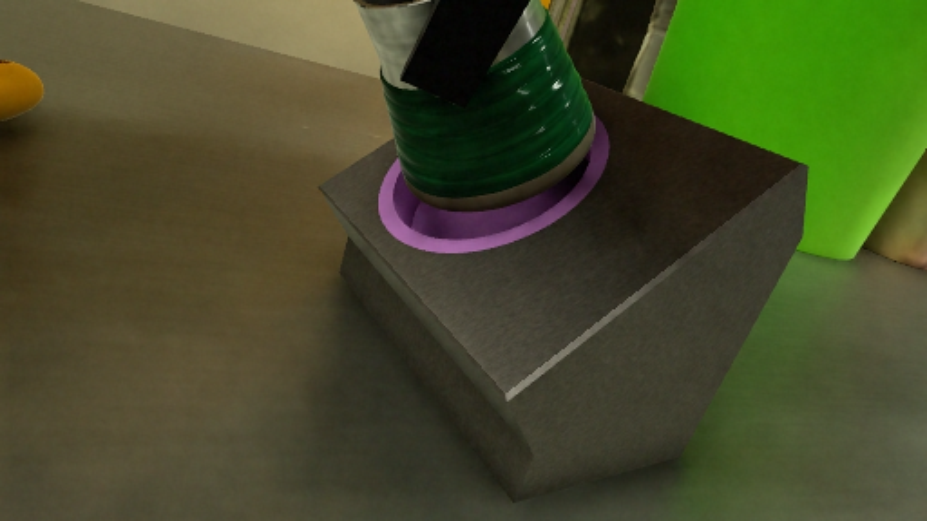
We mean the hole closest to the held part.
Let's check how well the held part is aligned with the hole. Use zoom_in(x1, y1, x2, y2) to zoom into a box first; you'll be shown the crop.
zoom_in(270, 10, 650, 390)
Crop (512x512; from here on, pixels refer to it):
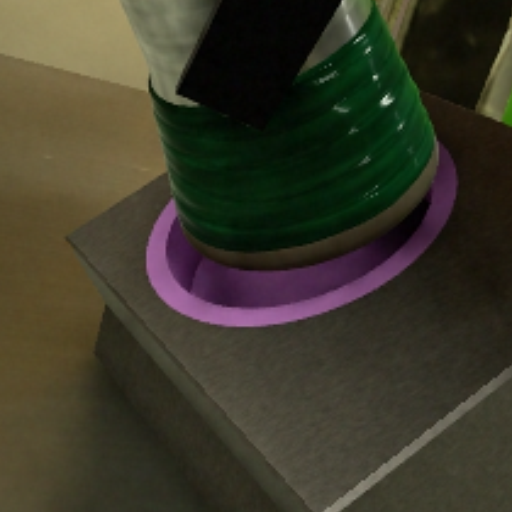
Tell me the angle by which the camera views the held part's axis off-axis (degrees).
57 deg
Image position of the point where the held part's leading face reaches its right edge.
(433, 135)
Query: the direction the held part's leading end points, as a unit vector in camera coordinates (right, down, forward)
[0.30, 0.68, 0.67]
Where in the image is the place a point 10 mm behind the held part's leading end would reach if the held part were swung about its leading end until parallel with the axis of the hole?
(292, 143)
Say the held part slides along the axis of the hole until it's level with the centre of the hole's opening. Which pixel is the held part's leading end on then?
(309, 191)
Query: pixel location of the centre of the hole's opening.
(294, 209)
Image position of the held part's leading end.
(305, 181)
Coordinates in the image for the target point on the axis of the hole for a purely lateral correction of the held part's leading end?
(290, 199)
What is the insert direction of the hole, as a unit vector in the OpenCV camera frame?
[0.32, 0.67, 0.67]
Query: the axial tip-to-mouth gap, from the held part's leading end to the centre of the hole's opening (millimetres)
2.7 mm
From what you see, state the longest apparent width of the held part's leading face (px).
268 px
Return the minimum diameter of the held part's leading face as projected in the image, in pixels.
148 px
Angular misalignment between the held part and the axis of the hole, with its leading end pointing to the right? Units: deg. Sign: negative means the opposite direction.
-1
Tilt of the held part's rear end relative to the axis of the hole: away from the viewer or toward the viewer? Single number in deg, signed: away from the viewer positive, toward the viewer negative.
0
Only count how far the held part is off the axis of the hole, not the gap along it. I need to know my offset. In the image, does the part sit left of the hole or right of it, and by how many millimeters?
Right of it, 4.4 mm
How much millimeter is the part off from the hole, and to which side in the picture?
4.4 mm to the right
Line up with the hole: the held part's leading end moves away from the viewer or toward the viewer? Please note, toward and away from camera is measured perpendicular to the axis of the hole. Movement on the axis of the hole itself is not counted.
Toward
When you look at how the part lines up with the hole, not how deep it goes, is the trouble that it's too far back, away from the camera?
Yes
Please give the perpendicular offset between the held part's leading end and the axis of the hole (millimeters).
6.1 mm
